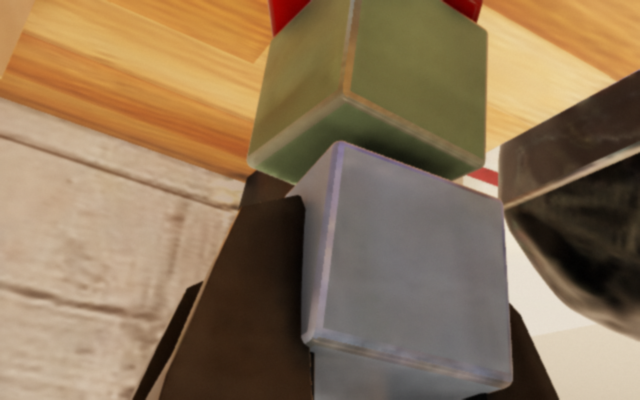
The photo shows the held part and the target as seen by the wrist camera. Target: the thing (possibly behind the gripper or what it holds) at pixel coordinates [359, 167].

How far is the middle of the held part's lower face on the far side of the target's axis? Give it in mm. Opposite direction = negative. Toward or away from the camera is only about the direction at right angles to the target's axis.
0
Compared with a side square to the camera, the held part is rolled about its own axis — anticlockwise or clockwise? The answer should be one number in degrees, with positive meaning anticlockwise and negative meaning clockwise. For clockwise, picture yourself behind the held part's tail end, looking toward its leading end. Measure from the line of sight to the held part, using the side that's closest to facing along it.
-31
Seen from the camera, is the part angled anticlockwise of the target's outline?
Yes
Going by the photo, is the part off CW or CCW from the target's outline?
It's off 9° CCW.
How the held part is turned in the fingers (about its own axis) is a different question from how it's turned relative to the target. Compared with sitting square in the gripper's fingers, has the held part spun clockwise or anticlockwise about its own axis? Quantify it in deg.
Anticlockwise, 1°
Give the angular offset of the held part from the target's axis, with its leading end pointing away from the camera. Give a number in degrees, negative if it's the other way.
7
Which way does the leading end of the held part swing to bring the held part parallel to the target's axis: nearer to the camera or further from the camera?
Nearer
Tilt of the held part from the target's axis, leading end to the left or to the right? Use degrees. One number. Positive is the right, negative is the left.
-4
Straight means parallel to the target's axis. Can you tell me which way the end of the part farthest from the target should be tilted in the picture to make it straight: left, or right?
Left
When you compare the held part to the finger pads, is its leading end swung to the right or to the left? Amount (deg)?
Left, 3°
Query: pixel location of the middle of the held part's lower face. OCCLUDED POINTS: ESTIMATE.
(373, 211)
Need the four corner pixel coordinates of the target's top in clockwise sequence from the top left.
(240, 165), (344, 93), (488, 170), (370, 219)
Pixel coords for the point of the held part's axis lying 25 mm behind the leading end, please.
(370, 365)
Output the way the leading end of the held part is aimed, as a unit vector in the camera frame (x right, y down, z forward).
[0.06, -0.84, 0.53]
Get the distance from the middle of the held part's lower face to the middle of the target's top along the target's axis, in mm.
8 mm
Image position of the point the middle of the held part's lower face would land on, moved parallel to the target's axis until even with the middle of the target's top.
(377, 168)
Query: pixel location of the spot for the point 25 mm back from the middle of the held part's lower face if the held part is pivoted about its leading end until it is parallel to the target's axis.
(358, 369)
